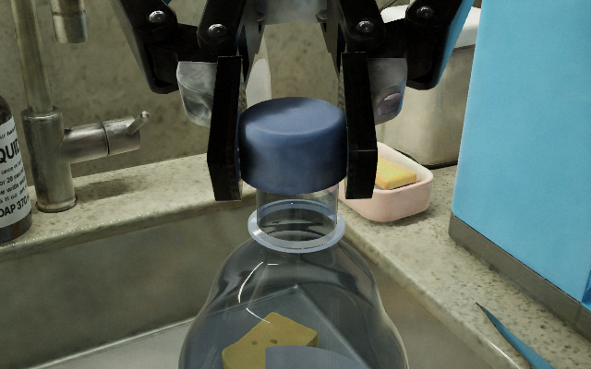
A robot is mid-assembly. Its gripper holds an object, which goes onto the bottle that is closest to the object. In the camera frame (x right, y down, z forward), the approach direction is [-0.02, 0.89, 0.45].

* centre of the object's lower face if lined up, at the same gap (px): [298, 162]
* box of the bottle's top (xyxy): [248, 196, 345, 246]
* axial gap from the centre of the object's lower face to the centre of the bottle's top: 19.3 mm
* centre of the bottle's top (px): [296, 219]
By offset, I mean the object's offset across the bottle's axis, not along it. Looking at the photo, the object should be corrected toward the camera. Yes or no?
No
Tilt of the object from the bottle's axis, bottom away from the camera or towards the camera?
away
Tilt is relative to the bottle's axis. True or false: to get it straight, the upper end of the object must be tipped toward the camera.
False
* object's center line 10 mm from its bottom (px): [292, 134]
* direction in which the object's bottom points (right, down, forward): [0.02, 0.87, 0.50]
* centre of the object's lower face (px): [293, 166]
